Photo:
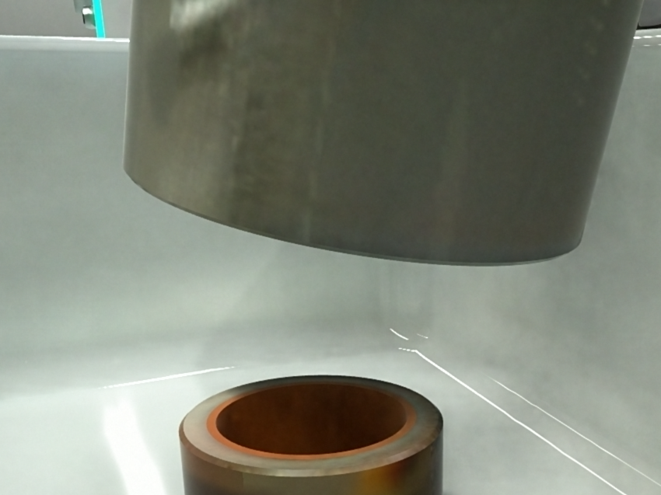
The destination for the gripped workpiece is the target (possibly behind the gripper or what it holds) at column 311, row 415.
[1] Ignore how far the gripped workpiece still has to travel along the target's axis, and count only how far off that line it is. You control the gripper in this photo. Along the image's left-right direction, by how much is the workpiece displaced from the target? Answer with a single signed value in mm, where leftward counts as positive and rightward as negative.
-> -10.5 mm
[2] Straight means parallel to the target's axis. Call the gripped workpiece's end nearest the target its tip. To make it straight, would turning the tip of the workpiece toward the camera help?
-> Yes
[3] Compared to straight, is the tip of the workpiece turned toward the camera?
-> No
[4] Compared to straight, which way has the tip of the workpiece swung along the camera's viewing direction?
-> Away from the camera
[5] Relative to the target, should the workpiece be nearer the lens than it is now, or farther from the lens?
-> Nearer
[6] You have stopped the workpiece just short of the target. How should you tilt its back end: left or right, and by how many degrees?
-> Left, 10°
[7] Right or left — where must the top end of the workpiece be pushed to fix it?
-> It must be pushed to the left.
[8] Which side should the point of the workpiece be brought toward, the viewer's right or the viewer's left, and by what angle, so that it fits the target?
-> The viewer's right, 10°
